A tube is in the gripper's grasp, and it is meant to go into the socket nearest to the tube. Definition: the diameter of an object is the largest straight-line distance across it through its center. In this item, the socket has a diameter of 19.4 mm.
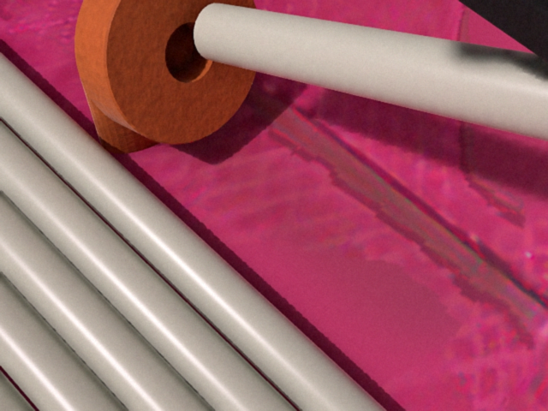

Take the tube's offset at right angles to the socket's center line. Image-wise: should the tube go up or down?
Down

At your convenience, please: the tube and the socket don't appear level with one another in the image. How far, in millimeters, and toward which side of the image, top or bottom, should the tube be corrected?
Toward the bottom, 8.4 mm

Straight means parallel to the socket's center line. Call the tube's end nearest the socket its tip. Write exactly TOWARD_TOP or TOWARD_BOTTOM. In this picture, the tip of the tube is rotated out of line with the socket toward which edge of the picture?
TOWARD_BOTTOM

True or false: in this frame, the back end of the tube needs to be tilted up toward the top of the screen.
False

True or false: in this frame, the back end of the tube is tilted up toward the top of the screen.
True

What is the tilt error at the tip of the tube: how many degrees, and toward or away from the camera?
4° toward the camera

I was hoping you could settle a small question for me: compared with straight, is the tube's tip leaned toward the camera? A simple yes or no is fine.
Yes
